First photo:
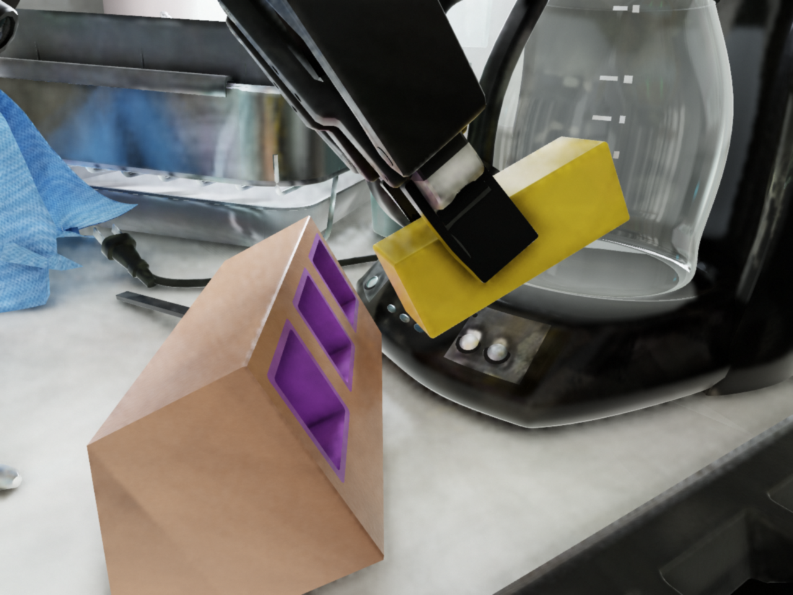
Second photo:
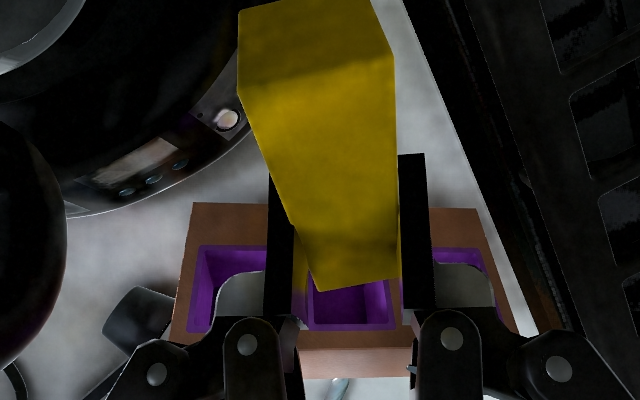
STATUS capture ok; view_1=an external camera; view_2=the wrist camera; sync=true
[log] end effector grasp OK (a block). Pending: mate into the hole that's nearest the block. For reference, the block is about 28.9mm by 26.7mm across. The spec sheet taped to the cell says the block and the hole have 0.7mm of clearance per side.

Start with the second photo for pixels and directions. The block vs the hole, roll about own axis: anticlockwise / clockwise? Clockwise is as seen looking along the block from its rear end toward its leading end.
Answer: anticlockwise
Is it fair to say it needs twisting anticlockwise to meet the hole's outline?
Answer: No
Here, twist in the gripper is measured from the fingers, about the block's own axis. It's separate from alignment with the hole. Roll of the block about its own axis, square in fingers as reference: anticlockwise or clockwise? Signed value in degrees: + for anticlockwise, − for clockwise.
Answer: +9
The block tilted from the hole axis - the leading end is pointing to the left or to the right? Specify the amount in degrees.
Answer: right, 15°
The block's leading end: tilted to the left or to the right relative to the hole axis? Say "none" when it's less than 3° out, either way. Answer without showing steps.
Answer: right
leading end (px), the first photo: (400, 291)
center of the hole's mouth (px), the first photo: (327, 326)
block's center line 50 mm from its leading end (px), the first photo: (526, 216)
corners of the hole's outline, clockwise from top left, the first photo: (307, 274), (351, 343), (347, 383), (297, 306)
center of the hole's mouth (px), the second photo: (348, 285)
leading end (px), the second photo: (351, 247)
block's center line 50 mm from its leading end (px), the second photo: (329, 140)
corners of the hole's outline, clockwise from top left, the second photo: (311, 251), (378, 251), (389, 323), (314, 324)
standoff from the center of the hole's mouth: 26.8 mm
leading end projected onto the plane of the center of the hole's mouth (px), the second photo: (340, 281)
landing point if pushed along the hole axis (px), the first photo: (330, 326)
